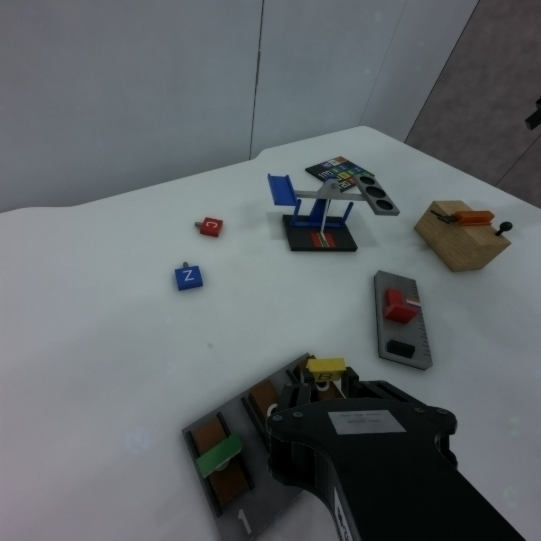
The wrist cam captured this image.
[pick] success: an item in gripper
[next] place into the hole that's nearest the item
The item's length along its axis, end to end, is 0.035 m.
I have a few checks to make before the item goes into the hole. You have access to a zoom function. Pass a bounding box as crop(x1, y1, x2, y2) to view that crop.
crop(270, 330, 370, 430)
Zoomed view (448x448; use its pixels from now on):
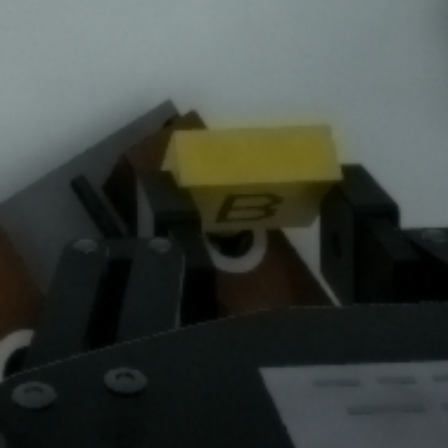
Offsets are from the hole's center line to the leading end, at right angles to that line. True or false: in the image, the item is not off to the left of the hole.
False
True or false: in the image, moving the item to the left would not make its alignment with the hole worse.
False
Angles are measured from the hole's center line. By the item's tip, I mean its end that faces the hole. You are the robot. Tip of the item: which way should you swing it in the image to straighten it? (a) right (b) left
b
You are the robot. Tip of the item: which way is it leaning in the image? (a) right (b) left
a
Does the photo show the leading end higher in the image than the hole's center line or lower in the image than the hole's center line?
higher
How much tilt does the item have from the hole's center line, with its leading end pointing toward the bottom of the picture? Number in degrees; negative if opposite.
-1
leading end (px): x=223, y=224
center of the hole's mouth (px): x=230, y=232
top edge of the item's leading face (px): x=222, y=209
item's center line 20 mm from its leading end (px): x=241, y=186
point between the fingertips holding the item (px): x=248, y=220
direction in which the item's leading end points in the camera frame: [-0.01, 0.65, 0.76]
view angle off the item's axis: 20 degrees
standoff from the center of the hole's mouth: 2.0 mm
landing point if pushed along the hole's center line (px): x=220, y=228
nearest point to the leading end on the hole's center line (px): x=233, y=229
